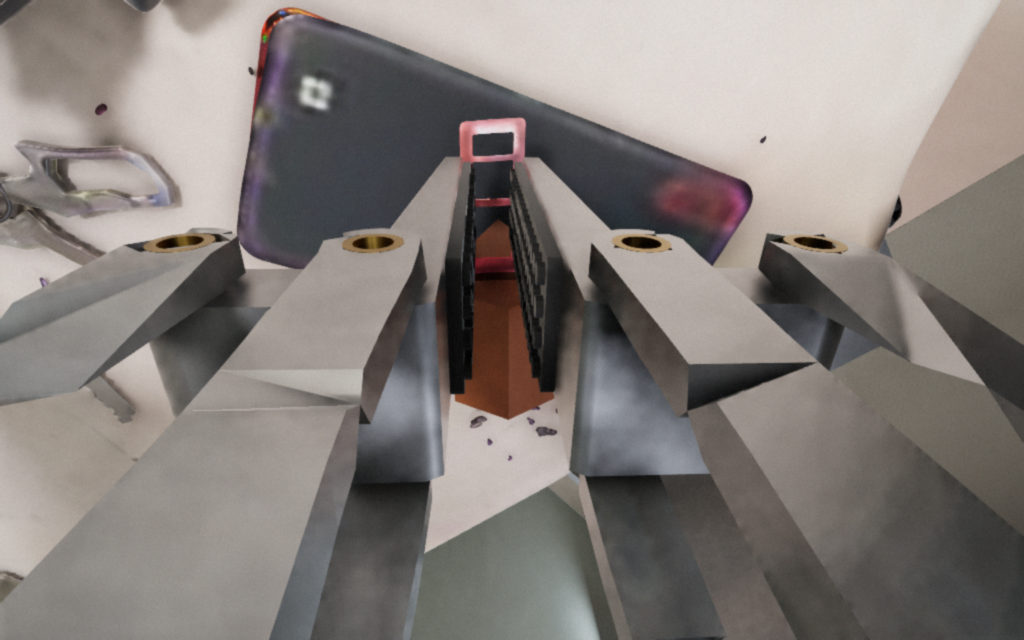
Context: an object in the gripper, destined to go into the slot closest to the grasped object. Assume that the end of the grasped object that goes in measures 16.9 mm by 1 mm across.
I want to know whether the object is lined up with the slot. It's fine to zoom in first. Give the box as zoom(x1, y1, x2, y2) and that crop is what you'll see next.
zoom(380, 60, 650, 330)
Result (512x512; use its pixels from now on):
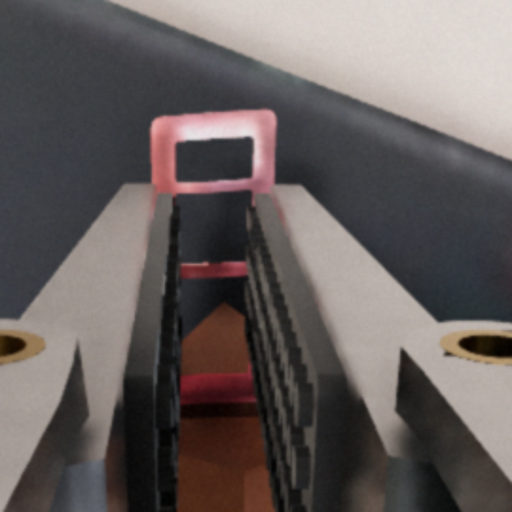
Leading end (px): (210, 403)
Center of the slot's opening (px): (236, 409)
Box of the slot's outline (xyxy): [165, 399, 309, 419]
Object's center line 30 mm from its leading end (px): (206, 187)
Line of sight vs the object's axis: 72 deg
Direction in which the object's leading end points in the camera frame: [0.00, 0.92, 0.39]
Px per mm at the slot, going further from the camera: 3.2
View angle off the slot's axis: 62 deg
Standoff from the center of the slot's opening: 2.0 mm
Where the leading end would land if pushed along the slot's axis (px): (211, 416)
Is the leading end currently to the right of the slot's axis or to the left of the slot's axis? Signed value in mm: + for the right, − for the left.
-3.8
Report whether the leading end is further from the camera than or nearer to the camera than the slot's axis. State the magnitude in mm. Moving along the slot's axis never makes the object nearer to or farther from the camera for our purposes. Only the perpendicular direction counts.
Nearer, 2.2 mm
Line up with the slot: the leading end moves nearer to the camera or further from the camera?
Further
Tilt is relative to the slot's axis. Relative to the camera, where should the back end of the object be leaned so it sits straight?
Toward the camera
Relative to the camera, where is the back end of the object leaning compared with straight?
Away from the camera
